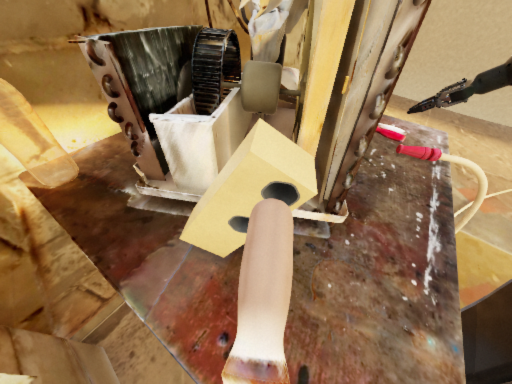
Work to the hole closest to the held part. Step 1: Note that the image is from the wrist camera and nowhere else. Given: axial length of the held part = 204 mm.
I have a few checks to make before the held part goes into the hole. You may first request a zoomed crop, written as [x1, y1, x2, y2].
[140, 84, 440, 384]
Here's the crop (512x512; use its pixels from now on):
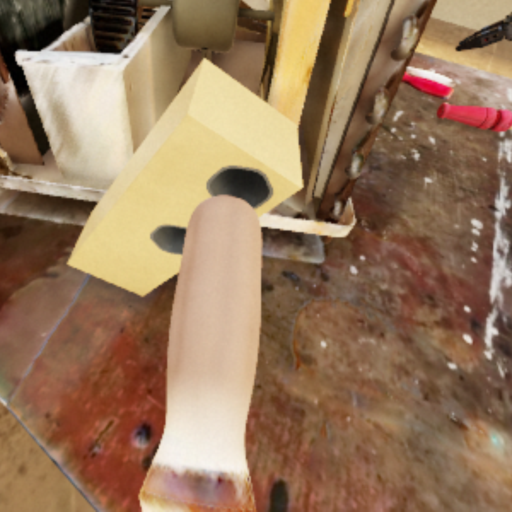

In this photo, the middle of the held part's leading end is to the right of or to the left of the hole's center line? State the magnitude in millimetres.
Left, 5.6 mm

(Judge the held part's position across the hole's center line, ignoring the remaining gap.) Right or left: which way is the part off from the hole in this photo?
It's off to the left.

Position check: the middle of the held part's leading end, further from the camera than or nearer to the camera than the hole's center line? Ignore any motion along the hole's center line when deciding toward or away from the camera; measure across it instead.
Nearer

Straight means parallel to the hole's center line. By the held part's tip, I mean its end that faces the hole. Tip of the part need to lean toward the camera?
No

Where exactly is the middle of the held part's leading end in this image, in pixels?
(226, 207)

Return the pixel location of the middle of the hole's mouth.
(239, 189)

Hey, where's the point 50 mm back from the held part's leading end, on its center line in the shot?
(216, 320)

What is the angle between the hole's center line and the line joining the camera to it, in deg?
46°

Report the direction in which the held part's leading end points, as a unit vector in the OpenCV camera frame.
[0.13, -0.78, 0.62]

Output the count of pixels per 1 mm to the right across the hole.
1.8

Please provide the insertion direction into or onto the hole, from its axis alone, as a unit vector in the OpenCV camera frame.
[0.15, -0.71, 0.69]

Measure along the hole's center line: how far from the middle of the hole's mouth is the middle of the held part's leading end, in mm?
30.8 mm

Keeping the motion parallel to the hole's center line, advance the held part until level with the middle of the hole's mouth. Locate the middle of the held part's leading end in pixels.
(231, 162)

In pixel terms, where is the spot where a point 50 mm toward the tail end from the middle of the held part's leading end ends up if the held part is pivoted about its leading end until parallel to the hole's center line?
(213, 315)
